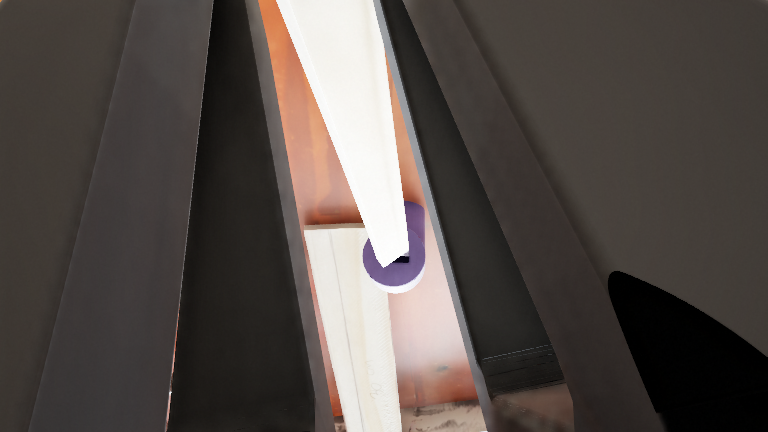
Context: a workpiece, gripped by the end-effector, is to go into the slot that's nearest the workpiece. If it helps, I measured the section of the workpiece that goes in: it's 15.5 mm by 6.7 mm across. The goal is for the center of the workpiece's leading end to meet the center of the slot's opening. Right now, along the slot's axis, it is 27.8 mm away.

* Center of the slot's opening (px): [393, 255]
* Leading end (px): [392, 253]
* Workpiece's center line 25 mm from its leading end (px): [390, 243]
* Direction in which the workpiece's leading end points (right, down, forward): [0.06, 0.25, 0.97]
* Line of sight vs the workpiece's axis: 11 degrees
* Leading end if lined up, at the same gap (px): [391, 244]
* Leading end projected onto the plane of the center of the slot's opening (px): [395, 264]

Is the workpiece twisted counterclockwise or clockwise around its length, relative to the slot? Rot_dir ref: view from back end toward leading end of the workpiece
Counterclockwise

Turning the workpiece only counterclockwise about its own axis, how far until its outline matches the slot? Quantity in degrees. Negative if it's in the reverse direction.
-37

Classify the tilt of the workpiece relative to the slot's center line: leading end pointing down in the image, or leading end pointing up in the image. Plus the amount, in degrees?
Up, 1 degree

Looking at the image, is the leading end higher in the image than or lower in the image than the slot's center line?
Lower

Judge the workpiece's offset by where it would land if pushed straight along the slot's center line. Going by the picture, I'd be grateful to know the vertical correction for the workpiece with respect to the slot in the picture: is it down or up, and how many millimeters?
Up, 4.8 mm
